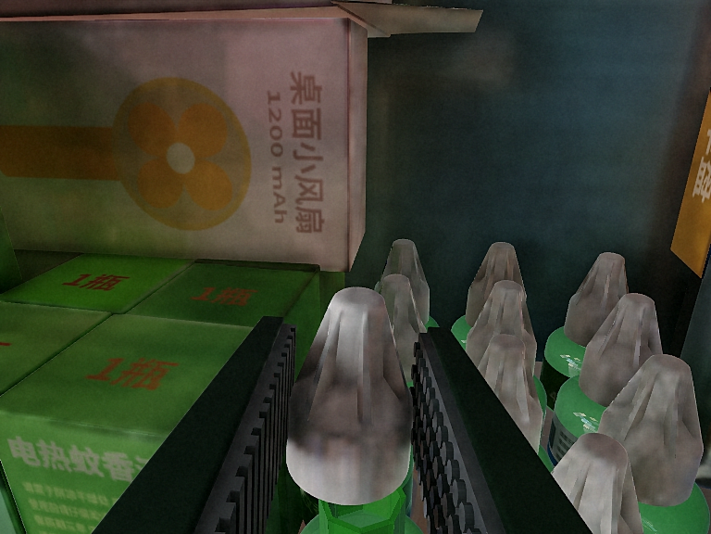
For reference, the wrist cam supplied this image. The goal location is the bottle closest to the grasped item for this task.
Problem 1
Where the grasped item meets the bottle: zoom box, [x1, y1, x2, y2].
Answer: [200, 164, 570, 534]
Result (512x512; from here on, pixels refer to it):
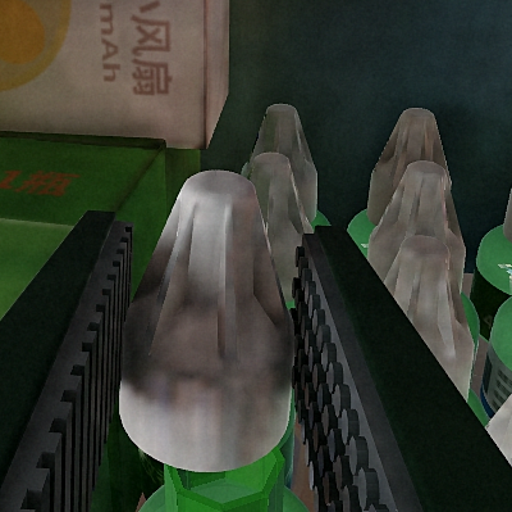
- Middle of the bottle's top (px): (224, 458)
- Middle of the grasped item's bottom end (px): (204, 404)
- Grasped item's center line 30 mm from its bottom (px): (216, 239)
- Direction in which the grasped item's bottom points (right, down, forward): [-0.06, 0.93, 0.37]
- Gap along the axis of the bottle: 18 mm
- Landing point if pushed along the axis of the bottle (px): (205, 487)
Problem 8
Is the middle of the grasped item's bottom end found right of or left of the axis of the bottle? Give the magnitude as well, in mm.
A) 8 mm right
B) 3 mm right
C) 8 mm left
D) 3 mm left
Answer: D
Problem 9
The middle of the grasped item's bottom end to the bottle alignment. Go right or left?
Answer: Right
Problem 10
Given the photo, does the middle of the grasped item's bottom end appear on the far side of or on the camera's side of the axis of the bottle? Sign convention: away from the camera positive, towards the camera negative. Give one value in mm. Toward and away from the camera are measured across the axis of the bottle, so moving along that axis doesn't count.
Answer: -6
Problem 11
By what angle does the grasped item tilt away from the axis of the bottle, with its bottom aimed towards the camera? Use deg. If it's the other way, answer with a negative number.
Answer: 1
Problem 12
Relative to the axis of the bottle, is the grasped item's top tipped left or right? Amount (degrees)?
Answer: Right, 4°
